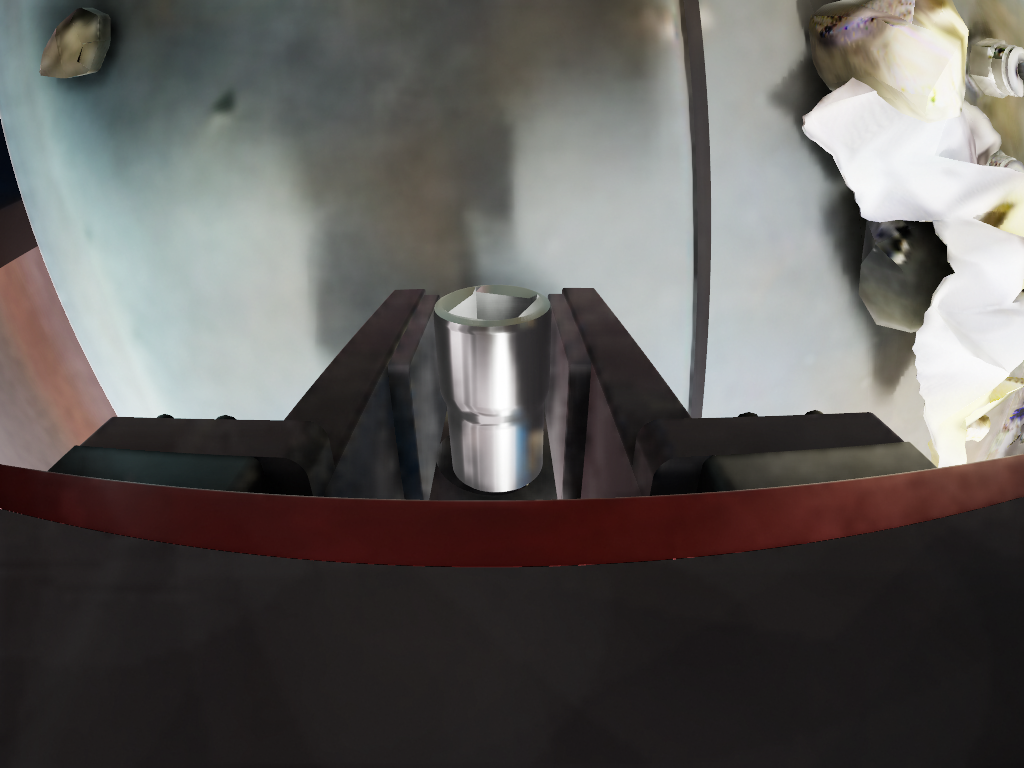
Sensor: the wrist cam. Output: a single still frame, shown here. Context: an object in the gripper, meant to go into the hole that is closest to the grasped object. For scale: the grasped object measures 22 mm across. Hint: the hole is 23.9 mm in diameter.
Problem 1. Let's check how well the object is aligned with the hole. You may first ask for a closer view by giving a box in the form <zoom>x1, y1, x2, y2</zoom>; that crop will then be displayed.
<zoom>330, 220, 670, 560</zoom>
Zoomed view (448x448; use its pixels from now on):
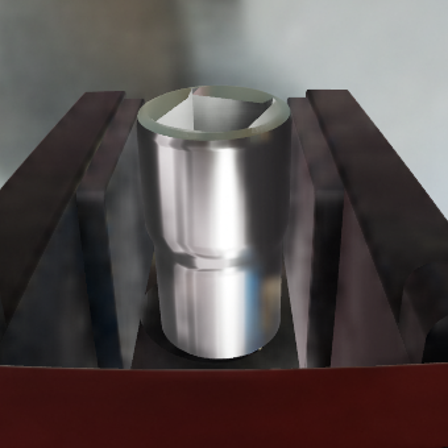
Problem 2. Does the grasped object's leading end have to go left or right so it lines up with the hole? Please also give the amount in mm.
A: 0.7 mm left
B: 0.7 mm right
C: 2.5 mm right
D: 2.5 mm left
D
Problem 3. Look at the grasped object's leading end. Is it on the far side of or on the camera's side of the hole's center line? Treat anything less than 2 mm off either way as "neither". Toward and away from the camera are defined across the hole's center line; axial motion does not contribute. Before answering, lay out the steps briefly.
Leading end at x=220, y=322, hole at x=207, y=314
Gap along the axis ≈ 3.2 mm
Pushed straight in, it lands at x=218, y=336
Its miss has a component of 20.4 px towards the camera
Scale that way ≈ 3.86 px/mm
Offset = 20.4 / 3.86 = 5.3 mm
Final answer: Camera's side
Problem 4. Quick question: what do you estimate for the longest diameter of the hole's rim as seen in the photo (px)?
136 px
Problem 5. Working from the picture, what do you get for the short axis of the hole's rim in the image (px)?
90 px
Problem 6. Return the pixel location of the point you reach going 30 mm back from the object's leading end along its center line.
x=215, y=159
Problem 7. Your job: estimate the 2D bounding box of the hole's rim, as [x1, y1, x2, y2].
[139, 272, 274, 363]
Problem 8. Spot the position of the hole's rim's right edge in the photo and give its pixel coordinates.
x=274, y=323
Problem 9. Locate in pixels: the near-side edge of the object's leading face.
x=215, y=362
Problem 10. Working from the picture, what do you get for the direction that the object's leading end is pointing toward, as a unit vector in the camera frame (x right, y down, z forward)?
[0.01, 0.87, 0.49]
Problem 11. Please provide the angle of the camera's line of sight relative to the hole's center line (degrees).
49°
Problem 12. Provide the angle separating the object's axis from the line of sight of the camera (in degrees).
51°
